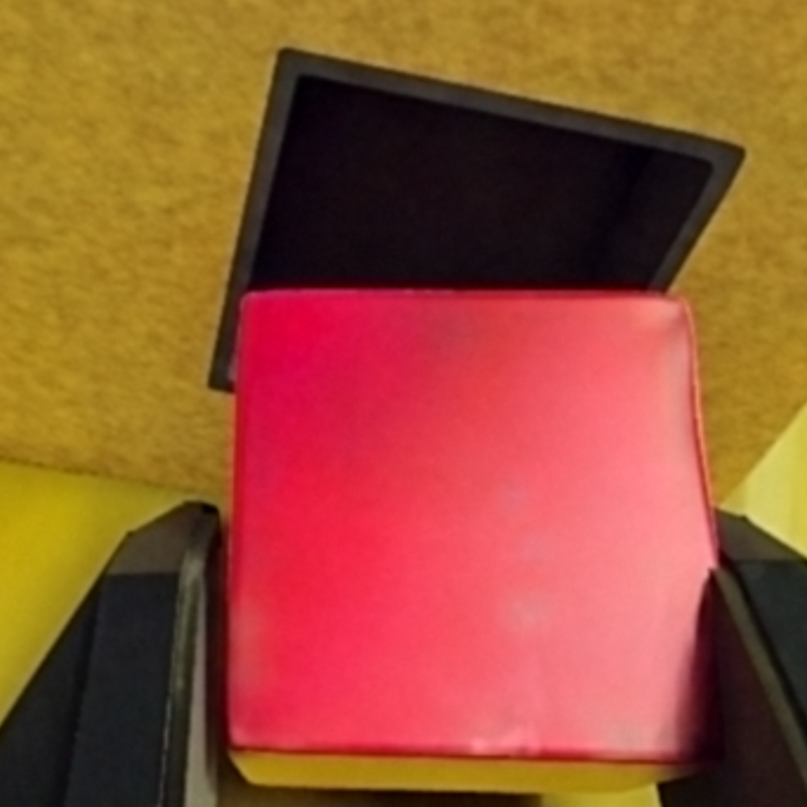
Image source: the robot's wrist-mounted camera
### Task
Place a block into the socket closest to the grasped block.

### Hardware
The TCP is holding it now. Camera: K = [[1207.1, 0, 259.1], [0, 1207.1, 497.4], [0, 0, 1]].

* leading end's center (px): (442,377)
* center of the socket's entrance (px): (447,283)
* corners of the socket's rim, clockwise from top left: (298,72), (725,161), (557,441), (225,380)
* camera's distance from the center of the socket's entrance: 12.8 cm
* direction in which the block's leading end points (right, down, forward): [0.03, -0.96, 0.29]
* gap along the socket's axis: 10 mm
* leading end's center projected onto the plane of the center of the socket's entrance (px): (441,310)
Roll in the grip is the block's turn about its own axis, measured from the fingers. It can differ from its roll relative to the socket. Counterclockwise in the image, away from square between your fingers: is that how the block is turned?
No
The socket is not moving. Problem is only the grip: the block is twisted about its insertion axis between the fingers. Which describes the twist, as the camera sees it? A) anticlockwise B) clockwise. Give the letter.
B
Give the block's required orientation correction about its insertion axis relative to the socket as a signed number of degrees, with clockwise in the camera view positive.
11°
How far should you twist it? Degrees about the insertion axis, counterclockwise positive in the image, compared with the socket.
-11
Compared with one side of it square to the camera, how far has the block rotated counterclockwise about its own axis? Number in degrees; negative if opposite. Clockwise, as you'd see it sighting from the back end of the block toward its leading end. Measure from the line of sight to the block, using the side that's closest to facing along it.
-7
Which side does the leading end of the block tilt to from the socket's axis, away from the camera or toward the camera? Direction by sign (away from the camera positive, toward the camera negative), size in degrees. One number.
-21
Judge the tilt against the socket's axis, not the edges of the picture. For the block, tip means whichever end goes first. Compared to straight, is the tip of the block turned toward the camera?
Yes
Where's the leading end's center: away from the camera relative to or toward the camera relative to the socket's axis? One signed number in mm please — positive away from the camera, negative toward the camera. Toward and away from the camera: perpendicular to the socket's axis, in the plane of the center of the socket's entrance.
+4
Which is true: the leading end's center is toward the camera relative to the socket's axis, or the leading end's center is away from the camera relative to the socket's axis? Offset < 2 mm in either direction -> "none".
away
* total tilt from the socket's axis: 21°
